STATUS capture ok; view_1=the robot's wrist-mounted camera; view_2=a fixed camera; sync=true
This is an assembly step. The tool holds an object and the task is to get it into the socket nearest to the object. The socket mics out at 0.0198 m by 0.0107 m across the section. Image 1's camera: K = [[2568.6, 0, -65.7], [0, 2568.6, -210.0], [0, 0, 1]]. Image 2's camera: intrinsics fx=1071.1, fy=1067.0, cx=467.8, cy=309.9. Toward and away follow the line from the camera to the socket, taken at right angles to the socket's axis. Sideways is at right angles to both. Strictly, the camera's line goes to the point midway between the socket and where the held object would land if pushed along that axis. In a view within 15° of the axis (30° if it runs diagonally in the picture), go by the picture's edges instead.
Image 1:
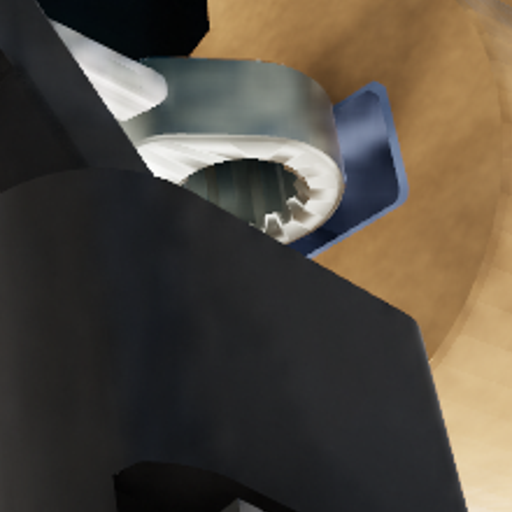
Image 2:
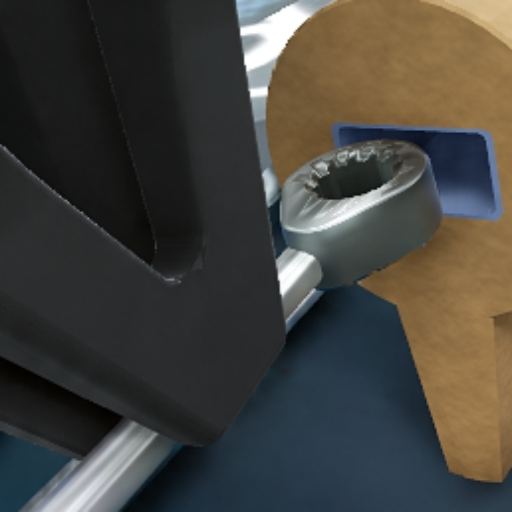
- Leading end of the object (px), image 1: (307, 192)
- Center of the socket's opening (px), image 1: (300, 195)
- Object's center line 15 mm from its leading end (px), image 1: (172, 130)
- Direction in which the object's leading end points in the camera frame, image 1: [0.78, 0.40, 0.48]
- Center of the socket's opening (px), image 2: (415, 171)
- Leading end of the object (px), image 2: (396, 167)
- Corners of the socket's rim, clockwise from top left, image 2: (336, 126), (485, 133), (497, 217), (354, 205)
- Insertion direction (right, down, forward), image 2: [0.42, -0.53, 0.74]
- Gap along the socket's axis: 1.2 mm
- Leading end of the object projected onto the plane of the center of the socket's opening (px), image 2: (401, 162)
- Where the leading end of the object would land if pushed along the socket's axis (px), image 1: (318, 196)

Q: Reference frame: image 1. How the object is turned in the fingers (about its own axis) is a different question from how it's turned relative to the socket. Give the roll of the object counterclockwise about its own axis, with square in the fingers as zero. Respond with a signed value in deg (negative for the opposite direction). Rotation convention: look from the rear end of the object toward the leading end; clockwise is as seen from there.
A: -8

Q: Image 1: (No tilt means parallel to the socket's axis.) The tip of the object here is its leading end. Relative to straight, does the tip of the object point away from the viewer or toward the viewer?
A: toward

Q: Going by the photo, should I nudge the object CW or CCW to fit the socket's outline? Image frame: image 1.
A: Nudge it 2° CW.

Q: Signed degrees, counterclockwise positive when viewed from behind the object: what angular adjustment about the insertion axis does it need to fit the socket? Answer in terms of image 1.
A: -2

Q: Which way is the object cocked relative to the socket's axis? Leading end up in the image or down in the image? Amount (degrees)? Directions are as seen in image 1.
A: 3° down

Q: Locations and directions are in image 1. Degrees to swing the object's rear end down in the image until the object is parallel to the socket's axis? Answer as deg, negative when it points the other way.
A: 3

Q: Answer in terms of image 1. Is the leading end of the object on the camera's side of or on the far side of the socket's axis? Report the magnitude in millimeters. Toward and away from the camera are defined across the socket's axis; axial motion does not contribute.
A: 2.0 mm to the camera's side

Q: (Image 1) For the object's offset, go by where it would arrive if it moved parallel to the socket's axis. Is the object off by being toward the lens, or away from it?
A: Toward the lens, 2.0 mm.
